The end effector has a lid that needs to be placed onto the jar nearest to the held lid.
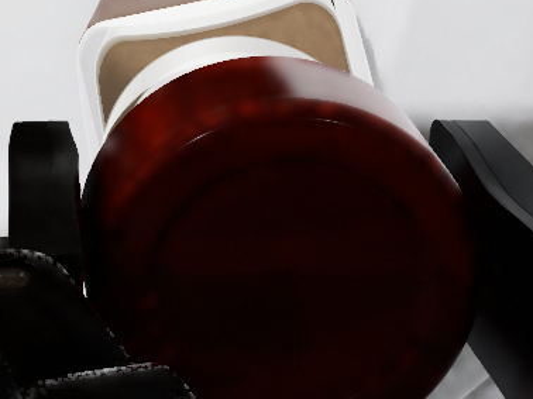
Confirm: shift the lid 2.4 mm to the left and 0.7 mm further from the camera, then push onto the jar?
No. Tilt the lid's tail end 9.7° to the left and 7.5° nearer to the camera, pivoting on its leading end. Then make that move, and push it straight on.
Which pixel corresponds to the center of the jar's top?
(238, 204)
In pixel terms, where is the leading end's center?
(259, 225)
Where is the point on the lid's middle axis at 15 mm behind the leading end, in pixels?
(286, 289)
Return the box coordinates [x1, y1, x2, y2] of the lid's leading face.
[77, 54, 441, 386]
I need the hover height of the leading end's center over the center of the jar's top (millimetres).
9.6 mm
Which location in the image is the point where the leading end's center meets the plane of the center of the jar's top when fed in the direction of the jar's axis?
(257, 199)
